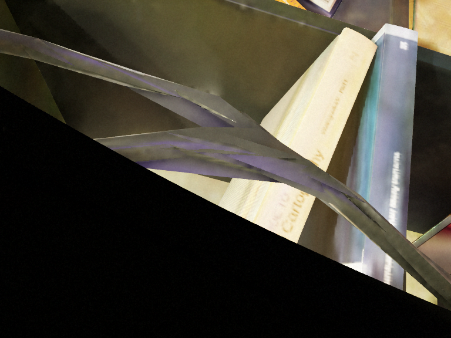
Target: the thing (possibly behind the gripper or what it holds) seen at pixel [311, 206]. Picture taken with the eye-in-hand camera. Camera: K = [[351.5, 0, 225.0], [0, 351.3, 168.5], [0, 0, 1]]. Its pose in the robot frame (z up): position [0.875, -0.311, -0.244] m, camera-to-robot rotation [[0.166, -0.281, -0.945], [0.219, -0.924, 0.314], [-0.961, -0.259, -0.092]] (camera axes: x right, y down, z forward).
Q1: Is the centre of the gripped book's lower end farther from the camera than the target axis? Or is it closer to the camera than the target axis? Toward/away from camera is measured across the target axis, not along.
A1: closer

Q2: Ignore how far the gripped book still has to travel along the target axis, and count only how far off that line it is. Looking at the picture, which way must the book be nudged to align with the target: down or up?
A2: Up

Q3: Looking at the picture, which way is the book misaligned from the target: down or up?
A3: Down

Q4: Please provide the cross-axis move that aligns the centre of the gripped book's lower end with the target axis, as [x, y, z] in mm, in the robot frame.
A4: [-3.2, 16.4, 0.0]

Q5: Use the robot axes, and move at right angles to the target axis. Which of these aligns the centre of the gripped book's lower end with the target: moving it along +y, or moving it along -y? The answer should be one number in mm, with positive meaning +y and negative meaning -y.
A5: +16.4

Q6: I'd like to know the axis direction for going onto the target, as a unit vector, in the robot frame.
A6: [0.00, 0.00, -1.00]

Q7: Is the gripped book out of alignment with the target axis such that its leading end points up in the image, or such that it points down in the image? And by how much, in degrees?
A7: 15 deg down

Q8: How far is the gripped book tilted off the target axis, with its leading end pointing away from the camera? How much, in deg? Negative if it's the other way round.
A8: +1

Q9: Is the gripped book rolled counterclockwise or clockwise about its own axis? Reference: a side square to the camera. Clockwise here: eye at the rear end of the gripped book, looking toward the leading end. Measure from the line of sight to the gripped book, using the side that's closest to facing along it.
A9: counterclockwise

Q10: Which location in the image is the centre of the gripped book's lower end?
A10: (267, 214)

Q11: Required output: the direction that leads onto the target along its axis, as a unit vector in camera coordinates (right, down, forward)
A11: [0.96, 0.26, 0.09]

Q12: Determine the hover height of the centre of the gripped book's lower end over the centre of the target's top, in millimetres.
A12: 36.1

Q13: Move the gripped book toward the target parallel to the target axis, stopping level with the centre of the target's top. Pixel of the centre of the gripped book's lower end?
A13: (310, 225)

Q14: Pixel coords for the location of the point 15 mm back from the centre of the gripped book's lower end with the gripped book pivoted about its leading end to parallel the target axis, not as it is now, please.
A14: (249, 209)
